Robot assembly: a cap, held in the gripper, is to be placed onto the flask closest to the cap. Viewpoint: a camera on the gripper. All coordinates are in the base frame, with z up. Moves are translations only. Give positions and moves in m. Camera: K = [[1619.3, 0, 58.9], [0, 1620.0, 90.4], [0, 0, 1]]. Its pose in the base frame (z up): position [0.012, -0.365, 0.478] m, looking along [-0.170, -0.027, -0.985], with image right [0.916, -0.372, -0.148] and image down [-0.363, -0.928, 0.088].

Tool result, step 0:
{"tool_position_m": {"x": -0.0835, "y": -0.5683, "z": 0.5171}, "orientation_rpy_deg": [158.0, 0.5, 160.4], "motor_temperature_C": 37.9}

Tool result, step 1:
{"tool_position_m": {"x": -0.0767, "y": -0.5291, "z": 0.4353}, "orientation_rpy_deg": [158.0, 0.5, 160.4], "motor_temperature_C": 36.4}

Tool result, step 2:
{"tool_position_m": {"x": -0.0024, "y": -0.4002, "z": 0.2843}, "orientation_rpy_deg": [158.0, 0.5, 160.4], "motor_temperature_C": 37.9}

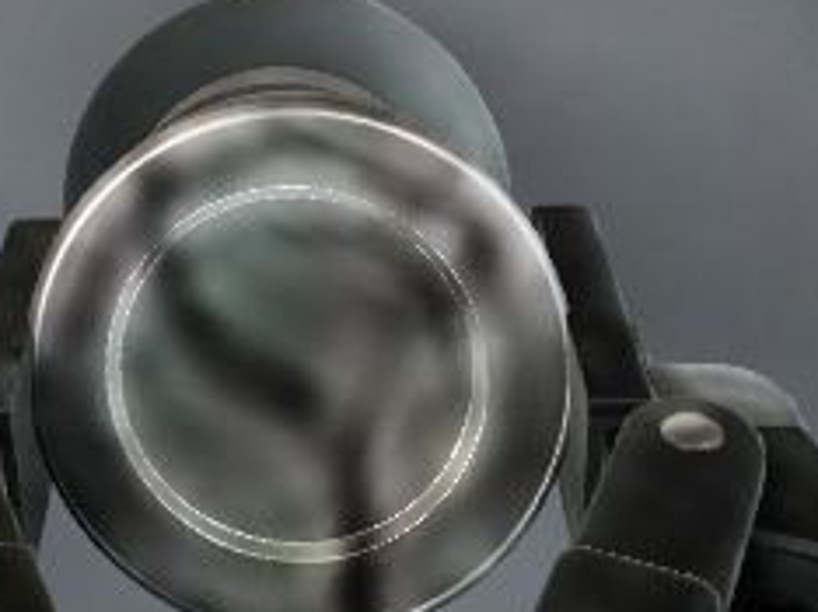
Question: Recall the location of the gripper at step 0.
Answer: {"x": -0.0835, "y": -0.5683, "z": 0.5171}
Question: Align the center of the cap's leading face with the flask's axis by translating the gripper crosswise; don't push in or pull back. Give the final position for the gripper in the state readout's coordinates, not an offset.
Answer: {"x": -0.0035, "y": -0.3971, "z": 0.2843}
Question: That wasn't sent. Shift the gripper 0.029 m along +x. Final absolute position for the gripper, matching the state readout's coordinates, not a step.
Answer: {"x": 0.0266, "y": -0.4002, "z": 0.2843}
